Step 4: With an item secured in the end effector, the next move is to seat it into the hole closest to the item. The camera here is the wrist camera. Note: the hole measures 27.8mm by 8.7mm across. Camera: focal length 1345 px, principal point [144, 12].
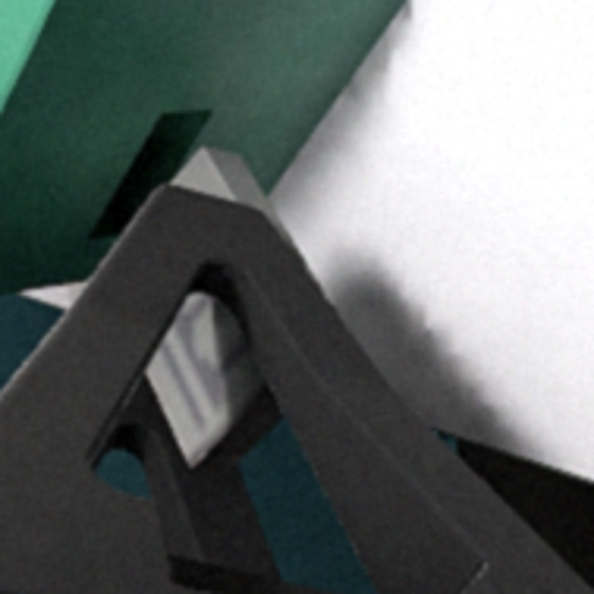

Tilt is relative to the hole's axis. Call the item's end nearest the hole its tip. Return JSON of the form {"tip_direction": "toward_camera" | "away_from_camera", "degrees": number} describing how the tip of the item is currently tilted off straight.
{"tip_direction": "away_from_camera", "degrees": 6}
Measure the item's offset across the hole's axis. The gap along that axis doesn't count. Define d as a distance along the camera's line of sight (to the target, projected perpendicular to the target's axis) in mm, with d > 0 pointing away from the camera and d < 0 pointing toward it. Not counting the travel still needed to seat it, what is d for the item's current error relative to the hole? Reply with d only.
3
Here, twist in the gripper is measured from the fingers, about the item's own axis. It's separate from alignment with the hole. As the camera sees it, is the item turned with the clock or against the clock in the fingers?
with
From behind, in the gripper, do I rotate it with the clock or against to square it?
against
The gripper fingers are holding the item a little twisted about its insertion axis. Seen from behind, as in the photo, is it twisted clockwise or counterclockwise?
Clockwise
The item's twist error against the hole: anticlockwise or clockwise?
The twist error is clockwise.
